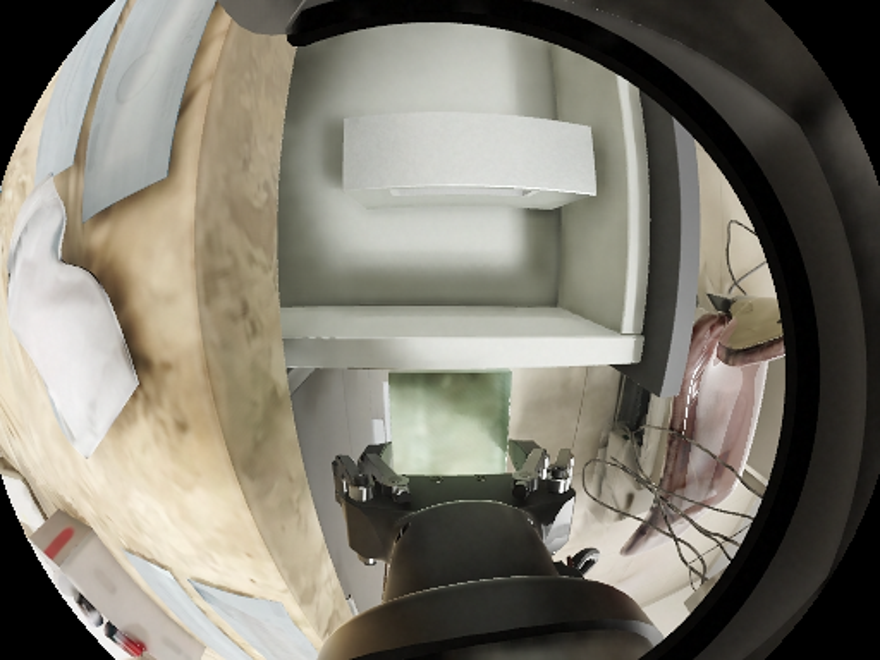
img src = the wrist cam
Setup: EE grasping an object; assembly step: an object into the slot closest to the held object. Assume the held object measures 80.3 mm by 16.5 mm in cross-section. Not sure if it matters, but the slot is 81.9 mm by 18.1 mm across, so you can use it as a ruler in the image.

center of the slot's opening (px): (464, 191)
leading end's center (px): (450, 369)
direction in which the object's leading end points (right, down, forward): [-0.01, -0.99, -0.11]
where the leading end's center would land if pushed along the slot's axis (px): (446, 191)

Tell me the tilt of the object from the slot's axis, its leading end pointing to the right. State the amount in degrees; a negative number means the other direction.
1

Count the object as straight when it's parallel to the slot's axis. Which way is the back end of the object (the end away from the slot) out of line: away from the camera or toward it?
Toward it

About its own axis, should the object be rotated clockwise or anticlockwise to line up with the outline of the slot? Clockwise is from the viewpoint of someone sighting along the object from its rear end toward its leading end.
clockwise

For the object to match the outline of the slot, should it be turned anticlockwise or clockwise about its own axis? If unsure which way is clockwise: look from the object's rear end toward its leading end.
clockwise
